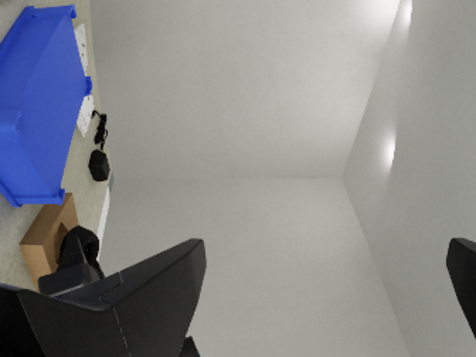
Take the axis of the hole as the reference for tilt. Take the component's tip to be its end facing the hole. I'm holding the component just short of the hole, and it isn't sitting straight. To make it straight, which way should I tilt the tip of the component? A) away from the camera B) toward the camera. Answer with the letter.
B

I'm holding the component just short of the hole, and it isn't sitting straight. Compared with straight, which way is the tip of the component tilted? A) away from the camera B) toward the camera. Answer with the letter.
A

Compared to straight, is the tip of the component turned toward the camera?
No

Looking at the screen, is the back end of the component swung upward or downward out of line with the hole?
downward

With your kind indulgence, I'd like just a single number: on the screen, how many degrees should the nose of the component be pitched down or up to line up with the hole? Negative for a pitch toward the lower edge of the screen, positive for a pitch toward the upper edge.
-20°
